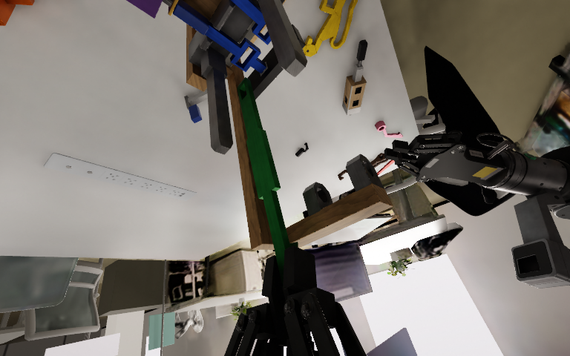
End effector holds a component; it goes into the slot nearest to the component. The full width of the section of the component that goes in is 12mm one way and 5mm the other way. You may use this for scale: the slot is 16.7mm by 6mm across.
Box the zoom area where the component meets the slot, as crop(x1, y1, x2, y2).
crop(170, 10, 290, 130)
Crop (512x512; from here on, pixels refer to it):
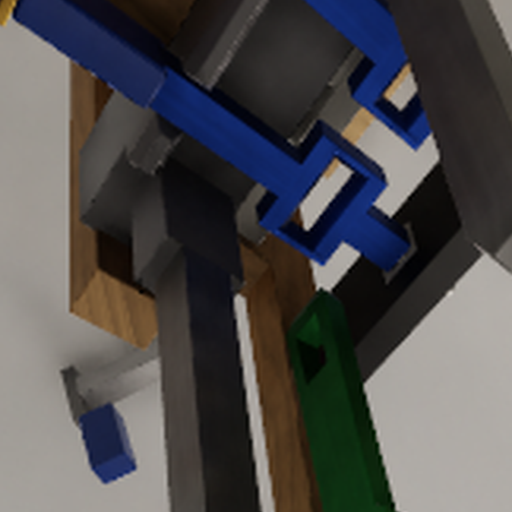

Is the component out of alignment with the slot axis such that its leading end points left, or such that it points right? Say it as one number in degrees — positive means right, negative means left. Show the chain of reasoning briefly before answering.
Leading end at (310, 306)
30 mm back along its center line: (337, 420)
If it were straight, that would be at (331, 415)
The difference has a component of 4.9 px right
At about 5.72 px/mm, that's 4.9 / 5.72 = 0.9 mm
Its rear end leans asin(0.9 / 30) = 2° that way, so its leading end points left
So: -2

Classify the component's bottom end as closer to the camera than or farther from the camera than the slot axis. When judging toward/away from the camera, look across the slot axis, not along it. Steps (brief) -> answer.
Leading end at (310, 306), slot at (323, 204)
Gap along the axis ≈ 22.5 mm
Pushed straight in, it lands at (297, 235)
Its miss has a component of 26.0 px farther from the camera
Scale that way ≈ 4.84 px/mm
Offset = 26.0 / 4.84 = 5.4 mm
So: Farther

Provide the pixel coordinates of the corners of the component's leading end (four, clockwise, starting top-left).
(319, 282), (333, 291), (301, 328), (288, 321)

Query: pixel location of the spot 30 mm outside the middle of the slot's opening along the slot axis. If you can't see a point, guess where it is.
(344, 300)

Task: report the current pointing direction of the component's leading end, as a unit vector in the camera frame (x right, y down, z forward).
[-0.24, -0.86, 0.45]
